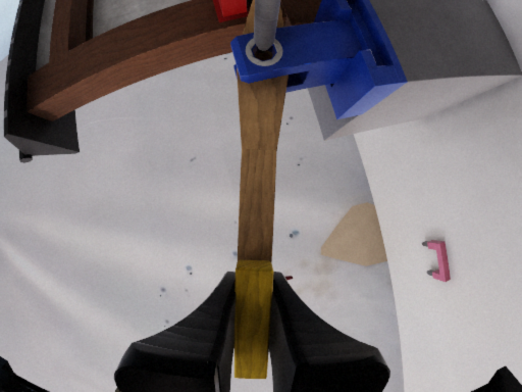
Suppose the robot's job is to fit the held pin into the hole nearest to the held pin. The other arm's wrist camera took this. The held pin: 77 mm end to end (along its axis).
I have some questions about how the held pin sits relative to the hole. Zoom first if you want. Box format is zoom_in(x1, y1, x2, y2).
zoom_in(200, 0, 310, 110)
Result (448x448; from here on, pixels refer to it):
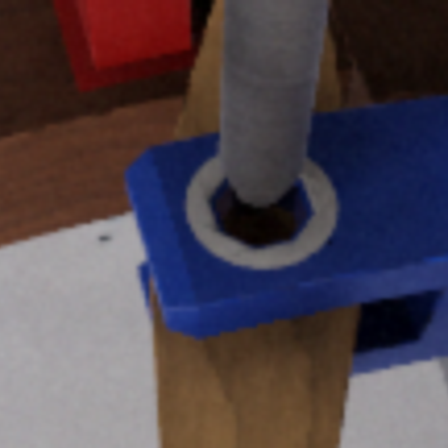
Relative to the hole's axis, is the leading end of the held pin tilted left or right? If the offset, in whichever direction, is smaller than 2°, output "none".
none
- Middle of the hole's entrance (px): [261, 204]
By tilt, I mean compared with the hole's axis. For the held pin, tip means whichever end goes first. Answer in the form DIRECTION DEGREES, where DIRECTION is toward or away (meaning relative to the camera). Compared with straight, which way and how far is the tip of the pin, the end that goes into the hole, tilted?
toward 4
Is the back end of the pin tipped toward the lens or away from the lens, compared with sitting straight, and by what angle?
Away from the lens, 4°
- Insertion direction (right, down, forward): [-0.05, -0.01, 1.00]
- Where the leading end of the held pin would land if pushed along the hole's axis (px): [257, 198]
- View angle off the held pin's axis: 36°
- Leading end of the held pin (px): [258, 189]
